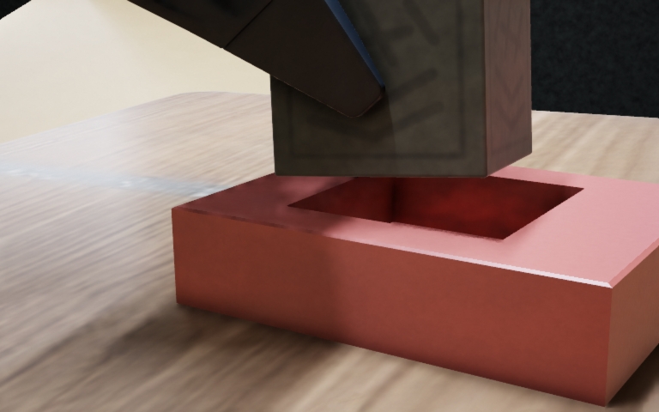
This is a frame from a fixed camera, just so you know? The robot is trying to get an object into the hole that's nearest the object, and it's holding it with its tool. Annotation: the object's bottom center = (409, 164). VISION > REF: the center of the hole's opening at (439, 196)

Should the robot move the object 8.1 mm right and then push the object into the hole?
Not yet. Tilt the object's upper end 2° right and 7° towards the camera, pivoting on its bottom. Turn it 10° clockwise, as seen from its upper end. Then make that move, and slide it straight in.
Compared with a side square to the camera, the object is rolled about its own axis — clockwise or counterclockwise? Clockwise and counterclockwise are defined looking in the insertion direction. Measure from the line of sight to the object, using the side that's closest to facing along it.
clockwise
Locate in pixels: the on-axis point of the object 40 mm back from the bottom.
(404, 13)
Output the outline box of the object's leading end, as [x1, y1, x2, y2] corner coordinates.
[273, 154, 532, 178]
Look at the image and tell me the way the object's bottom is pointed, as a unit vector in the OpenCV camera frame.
[0.04, 0.99, 0.15]
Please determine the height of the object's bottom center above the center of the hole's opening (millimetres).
8.4 mm
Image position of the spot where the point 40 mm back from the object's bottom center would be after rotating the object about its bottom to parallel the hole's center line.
(410, 14)
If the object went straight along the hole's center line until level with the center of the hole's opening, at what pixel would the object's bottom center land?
(408, 194)
